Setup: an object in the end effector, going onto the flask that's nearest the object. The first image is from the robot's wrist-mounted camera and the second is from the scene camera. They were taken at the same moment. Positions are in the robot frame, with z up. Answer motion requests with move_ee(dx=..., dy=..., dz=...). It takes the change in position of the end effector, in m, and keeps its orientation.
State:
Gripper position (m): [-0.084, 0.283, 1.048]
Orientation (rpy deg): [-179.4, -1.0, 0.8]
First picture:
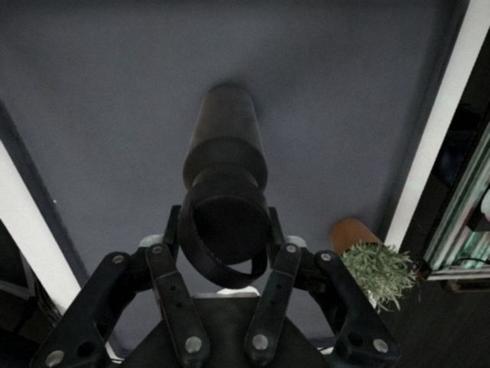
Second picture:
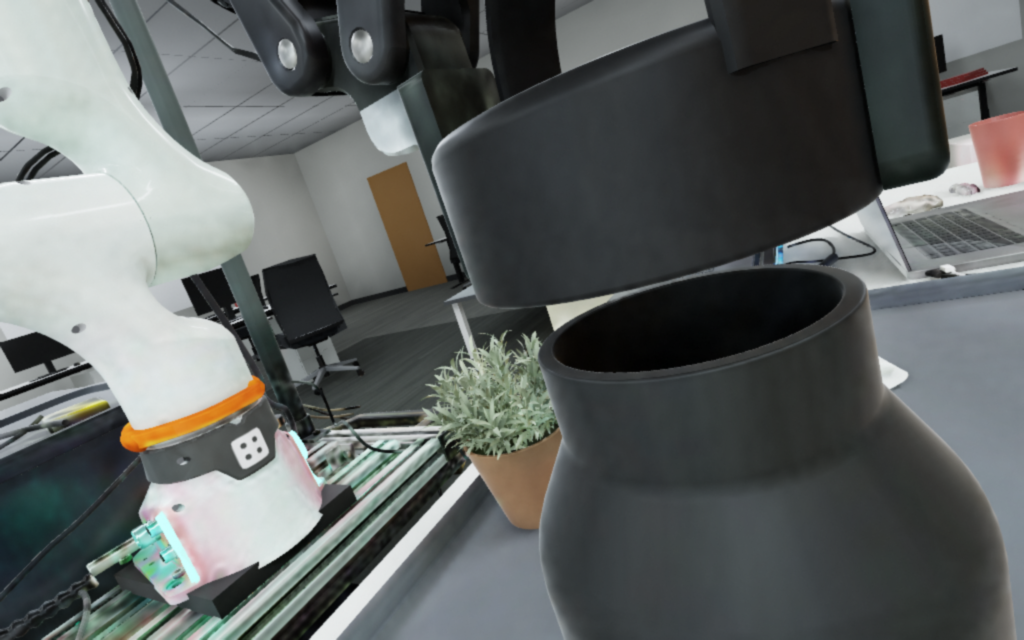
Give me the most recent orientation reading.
[-179.4, -1.0, 0.8]
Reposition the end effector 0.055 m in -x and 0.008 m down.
move_ee(dx=-0.055, dy=0.000, dz=-0.008)
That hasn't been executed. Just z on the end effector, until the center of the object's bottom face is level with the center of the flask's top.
move_ee(dx=0.000, dy=0.000, dz=-0.013)
